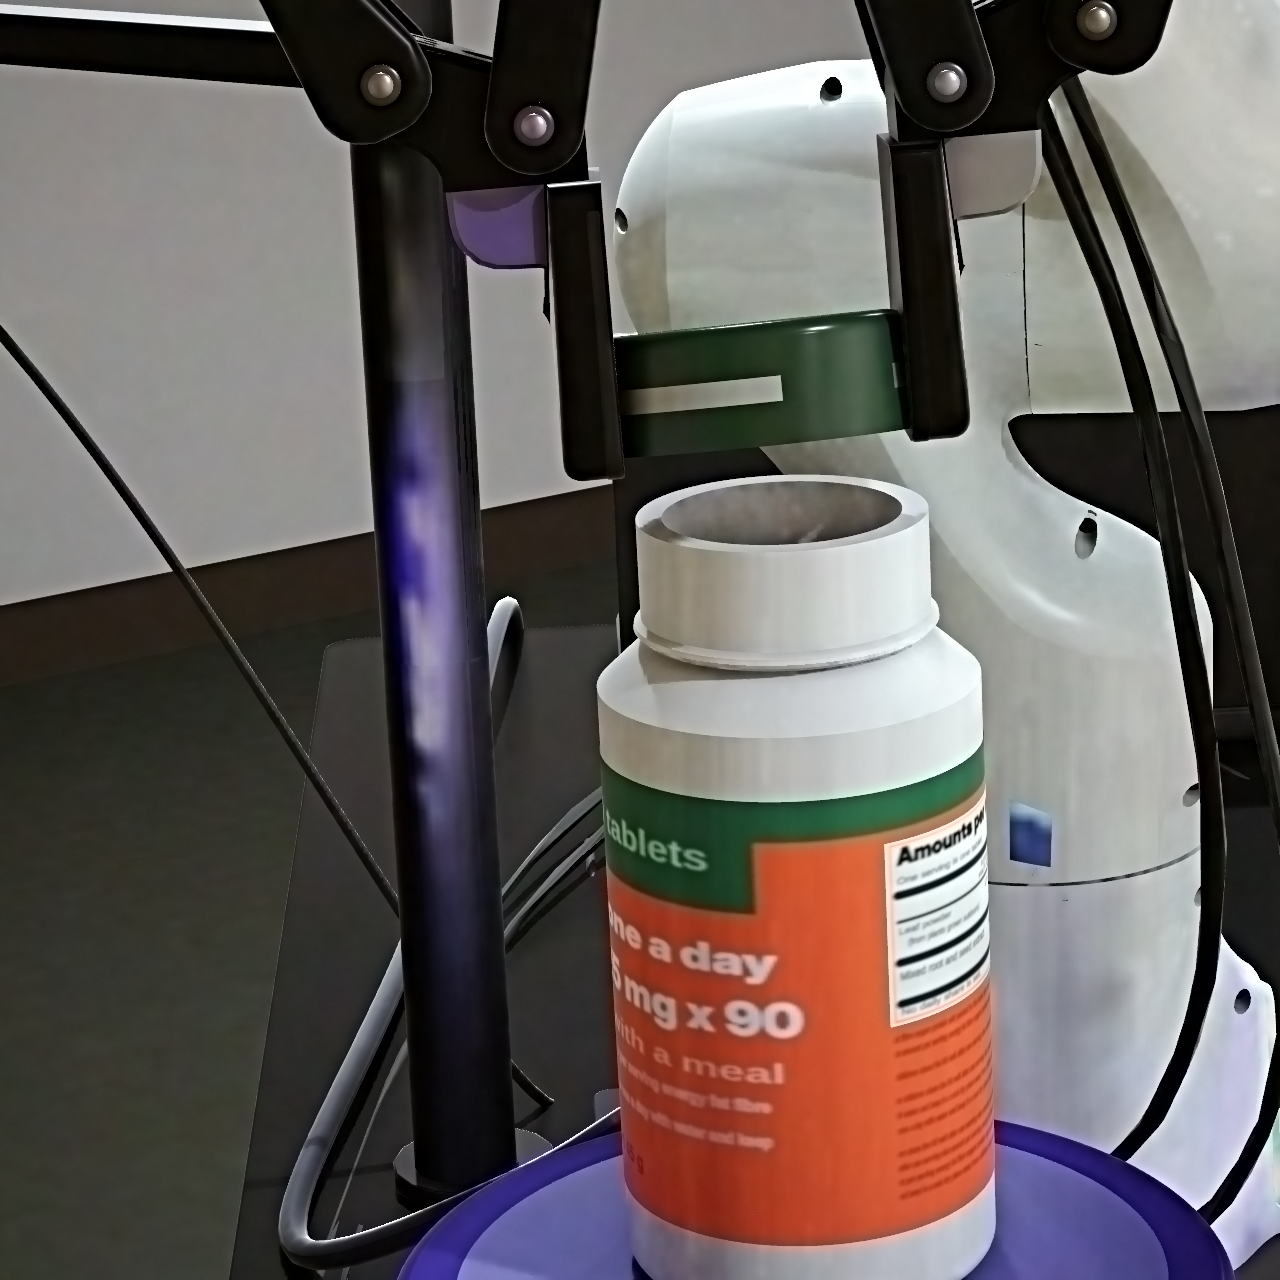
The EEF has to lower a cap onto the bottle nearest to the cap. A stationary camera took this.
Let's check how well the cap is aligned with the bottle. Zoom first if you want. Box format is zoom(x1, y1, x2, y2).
zoom(580, 100, 1200, 720)
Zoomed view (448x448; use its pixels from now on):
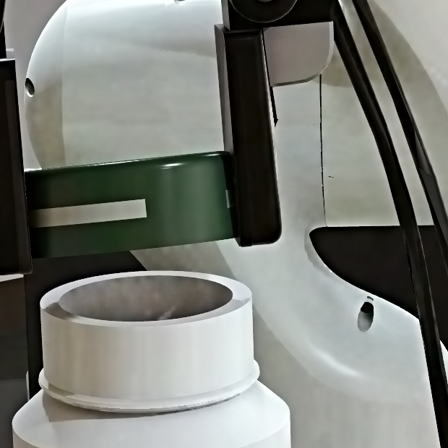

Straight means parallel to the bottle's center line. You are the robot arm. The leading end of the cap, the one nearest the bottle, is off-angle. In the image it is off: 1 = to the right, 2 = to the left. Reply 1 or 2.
1

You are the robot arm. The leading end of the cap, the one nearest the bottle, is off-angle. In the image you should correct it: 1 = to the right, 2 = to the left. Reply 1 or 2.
2

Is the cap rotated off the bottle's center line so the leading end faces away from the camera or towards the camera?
Towards

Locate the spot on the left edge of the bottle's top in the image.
[39, 302]

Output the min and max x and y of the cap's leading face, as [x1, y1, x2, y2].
[26, 235, 243, 258]

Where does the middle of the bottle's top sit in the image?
[145, 297]

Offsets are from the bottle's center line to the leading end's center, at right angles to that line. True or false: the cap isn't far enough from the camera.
True

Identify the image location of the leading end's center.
[134, 247]

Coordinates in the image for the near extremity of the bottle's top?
[147, 326]

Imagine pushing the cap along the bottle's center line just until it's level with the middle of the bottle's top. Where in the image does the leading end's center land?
[136, 303]

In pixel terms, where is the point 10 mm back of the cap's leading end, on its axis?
[128, 190]

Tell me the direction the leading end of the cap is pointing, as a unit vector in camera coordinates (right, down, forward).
[0.10, 0.99, 0.08]

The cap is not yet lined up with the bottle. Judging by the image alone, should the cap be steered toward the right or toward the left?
Toward the right

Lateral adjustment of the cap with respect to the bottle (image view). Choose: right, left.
Right
